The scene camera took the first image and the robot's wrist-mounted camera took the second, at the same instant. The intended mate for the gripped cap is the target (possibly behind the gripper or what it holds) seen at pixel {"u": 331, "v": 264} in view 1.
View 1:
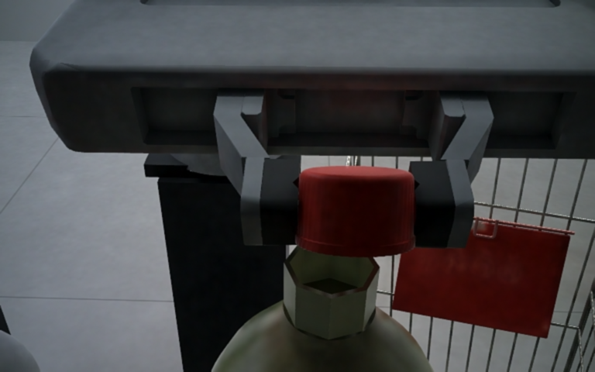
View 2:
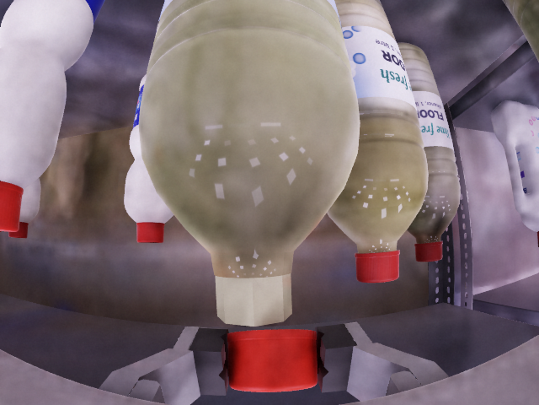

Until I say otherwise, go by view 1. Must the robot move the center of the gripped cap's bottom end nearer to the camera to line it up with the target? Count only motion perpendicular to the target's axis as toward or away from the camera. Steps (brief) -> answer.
View 1: leading end at (354, 243), target at (331, 264)
View 2: leading end at (271, 335), target at (254, 315)
Let g be the gap along the axis, d the offset away from view 1's camera, and s the offset to the right in view 1
s ≈ 5.7 mm
In view 1 it looks 5.9 mm out along the axis: 0.76 g + 0.65 d - 0.02 s = 5.9
In view 2 it looks 7.2 mm out along the axis: 0.97 g + 0.26 d - 0.01 s = 7.2
Solving: g = 7.3 mm, d = 0.7 mm
So: yes
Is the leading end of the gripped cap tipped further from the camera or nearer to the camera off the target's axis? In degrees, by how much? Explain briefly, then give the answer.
If it were straight, the gripped cap would be seen about 52° from end-on
It's seen about 77° from end-on
Its rear end leans 77 - 52 = 25° further from the camera, so its leading end points nearer to the camera
So: nearer, 25 degrees
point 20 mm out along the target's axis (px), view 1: (334, 202)
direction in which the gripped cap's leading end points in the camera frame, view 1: [-0.01, 0.99, 0.13]
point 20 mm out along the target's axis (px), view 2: (256, 367)
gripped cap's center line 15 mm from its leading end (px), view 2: (273, 377)
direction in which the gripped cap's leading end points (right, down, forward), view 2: [-0.03, -0.82, 0.57]
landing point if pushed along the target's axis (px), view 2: (271, 315)
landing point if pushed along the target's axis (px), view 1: (352, 264)
